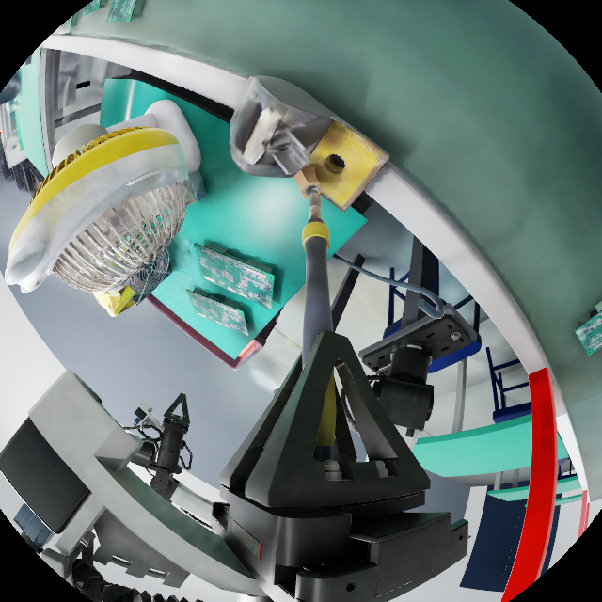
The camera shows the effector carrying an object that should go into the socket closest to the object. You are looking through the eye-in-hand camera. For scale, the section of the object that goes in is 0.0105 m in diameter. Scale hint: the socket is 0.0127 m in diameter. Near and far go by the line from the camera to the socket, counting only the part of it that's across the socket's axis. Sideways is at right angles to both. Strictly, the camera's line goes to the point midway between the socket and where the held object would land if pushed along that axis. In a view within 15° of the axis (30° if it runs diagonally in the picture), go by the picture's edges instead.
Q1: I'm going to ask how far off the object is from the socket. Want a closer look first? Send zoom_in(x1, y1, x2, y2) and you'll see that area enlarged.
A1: zoom_in(270, 150, 370, 250)
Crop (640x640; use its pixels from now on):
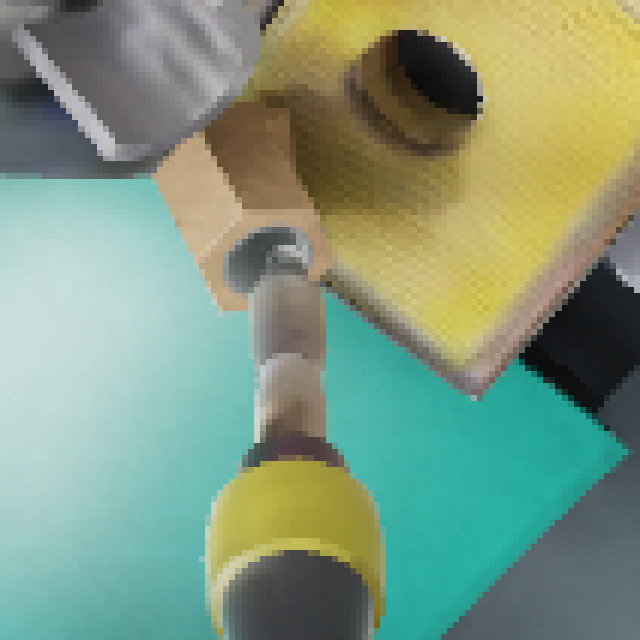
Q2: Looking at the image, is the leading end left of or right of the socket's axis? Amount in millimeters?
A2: right, 3.0 mm
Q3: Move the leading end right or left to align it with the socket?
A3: left
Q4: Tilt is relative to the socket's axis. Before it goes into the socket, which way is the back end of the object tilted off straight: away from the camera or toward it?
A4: The back end is tilted 17° toward the camera.
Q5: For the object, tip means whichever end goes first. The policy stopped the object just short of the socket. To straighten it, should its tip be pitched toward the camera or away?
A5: Its tip should be pitched toward the camera.
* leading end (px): (285, 251)
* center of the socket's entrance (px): (268, 262)
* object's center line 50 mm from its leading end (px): (291, 434)
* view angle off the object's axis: 27°
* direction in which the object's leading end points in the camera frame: [0.03, -0.80, 0.61]
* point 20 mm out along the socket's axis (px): (312, 345)
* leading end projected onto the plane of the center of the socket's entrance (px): (282, 247)
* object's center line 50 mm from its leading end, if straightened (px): (408, 482)
